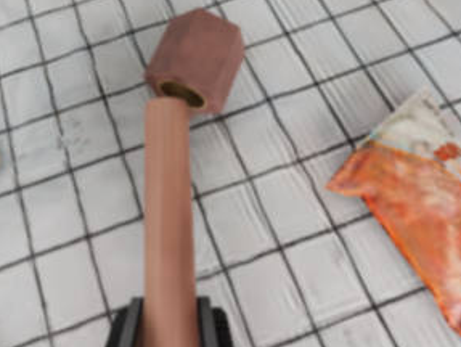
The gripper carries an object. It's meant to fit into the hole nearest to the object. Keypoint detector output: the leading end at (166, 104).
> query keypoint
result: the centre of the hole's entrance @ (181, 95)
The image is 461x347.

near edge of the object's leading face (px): (168, 95)
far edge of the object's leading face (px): (163, 112)
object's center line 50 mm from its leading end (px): (167, 189)
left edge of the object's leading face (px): (144, 103)
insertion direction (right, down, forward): [0.40, -0.87, 0.29]
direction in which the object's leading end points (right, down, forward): [-0.02, -0.95, 0.32]
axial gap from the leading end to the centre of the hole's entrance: 8.2 mm
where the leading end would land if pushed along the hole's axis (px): (171, 92)
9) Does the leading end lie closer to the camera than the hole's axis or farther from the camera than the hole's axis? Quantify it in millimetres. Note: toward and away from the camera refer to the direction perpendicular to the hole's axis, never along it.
Hard to tell from this view: somewhere between 4.0 mm closer and 7.0 mm farther. I'd look again from closer, or from another side.
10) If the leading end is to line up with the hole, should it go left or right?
right
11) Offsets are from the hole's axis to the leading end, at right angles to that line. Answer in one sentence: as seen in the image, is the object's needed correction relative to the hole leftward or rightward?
Its needed correction is rightward.
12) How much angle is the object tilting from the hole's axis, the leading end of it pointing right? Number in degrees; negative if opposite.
-24
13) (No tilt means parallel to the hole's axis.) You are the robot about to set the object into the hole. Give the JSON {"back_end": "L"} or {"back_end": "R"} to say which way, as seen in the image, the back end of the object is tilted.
{"back_end": "R"}
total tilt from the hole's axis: 25°
